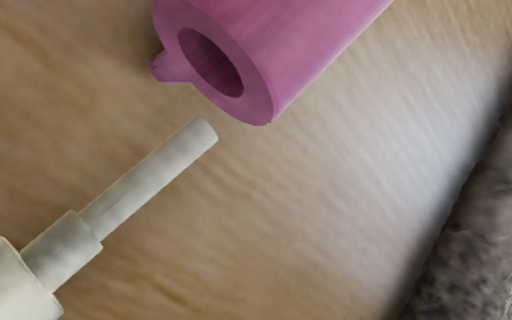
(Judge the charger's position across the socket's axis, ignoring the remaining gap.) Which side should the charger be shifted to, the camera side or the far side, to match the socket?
The far side, 1 mm.

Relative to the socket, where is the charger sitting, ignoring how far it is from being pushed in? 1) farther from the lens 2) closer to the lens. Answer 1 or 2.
2

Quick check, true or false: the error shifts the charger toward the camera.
True

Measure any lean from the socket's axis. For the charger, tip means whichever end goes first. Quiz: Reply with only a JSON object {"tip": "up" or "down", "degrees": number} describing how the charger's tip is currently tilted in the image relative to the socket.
{"tip": "down", "degrees": 4}

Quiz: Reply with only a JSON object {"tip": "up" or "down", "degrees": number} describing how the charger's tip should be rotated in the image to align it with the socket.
{"tip": "up", "degrees": 4}

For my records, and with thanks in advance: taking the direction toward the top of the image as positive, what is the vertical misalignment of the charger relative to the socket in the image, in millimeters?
-5 mm

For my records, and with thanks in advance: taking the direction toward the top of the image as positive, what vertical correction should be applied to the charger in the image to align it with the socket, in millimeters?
+5 mm

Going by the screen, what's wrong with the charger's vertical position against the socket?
It's low
